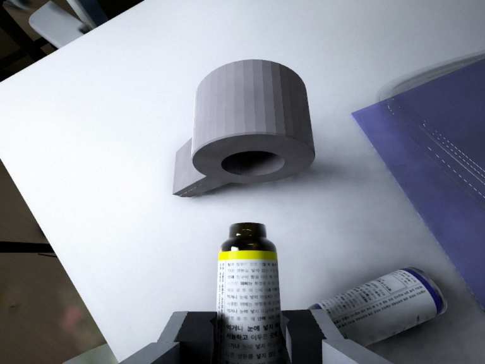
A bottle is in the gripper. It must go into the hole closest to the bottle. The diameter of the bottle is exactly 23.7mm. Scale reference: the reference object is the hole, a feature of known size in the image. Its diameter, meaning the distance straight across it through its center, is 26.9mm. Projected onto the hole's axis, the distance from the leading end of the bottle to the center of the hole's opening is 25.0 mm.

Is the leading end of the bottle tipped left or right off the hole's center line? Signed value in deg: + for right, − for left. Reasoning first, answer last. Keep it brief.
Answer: Leading end at (247, 226)
30 mm back along its center line: (248, 307)
If it were straight, that would be at (249, 306)
The difference has a component of 1.0 px left
At about 2.65 px/mm, that's 1.0 / 2.65 = 0.4 mm
Its back end leans asin(0.4 / 30) = 1° that way, so its leading end points right
=> 1
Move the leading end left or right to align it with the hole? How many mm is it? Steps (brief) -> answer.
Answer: Leading end at (247, 226), hole at (252, 165)
Gap along the axis ≈ 25.0 mm
Pushed straight in, it lands at (246, 171)
Its miss has a component of 6.8 px left
Scale that way ≈ 2.24 px/mm
Offset = 6.8 / 2.24 = 3.0 mm
=> 3.0 mm right
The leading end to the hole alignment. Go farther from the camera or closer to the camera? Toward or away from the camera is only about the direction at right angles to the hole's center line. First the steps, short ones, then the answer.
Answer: Leading end at (247, 226), hole at (252, 165)
Gap along the axis ≈ 25.0 mm
Pushed straight in, it lands at (246, 171)
Its miss has a component of 6.6 px farther from the camera
Scale that way ≈ 0.84 px/mm
Offset = 6.6 / 0.84 = 7.9 mm
=> Closer
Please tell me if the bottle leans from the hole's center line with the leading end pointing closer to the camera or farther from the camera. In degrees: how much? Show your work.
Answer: Leading end at (247, 226)
30 mm back along its center line: (248, 307)
If it were straight, that would be at (249, 306)
The difference has a component of 1.5 px closer to the camera
At about 0.62 px/mm, that's 1.5 / 0.62 = 2.4 mm
Its back end leans asin(2.4 / 30) = 5° that way, so its leading end points farther from the camera
=> 5° farther
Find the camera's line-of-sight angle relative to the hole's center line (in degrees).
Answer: 67
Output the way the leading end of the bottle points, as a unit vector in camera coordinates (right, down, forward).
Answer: [0.00, -0.92, 0.39]
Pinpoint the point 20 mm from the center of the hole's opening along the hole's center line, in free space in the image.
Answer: (254, 211)
